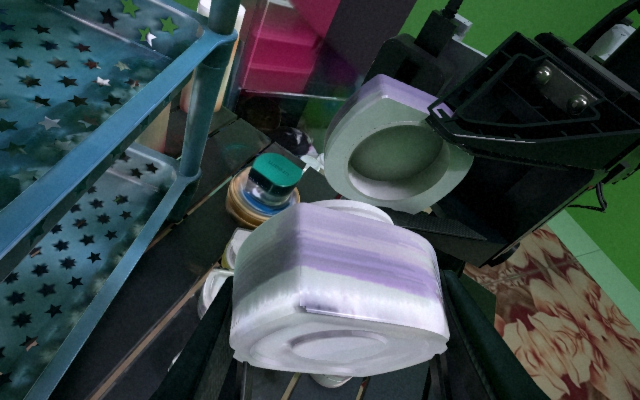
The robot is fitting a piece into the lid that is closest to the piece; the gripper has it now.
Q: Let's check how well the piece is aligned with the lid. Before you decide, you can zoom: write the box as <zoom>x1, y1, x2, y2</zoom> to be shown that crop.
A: <zoom>150, 20, 530, 400</zoom>
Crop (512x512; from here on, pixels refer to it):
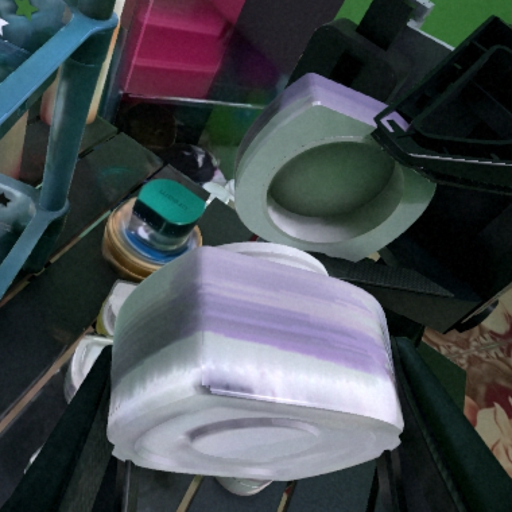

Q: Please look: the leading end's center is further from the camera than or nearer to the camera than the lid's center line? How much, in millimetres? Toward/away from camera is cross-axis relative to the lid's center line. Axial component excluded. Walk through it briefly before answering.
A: Leading end at (247, 289), lid at (334, 197)
Gap along the axis ≈ 36.8 mm
Pushed straight in, it lands at (242, 179)
Its miss has a component of 31.5 px nearer to the camera
Scale that way ≈ 2.71 px/mm
Offset = 31.5 / 2.71 = 11.6 mm
Final answer: 11.6 mm nearer

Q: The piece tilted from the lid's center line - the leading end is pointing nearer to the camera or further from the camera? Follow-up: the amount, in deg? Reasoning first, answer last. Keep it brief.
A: If it were straight, the piece would be seen about 53° from end-on
It's seen about 59° from end-on
Its back end leans 59 - 53 = 6° further from the camera, so its leading end points nearer to the camera
Final answer: 6° nearer
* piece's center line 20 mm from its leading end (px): (251, 377)
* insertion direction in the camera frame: [-0.01, -0.74, 0.67]
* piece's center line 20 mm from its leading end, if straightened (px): (251, 373)
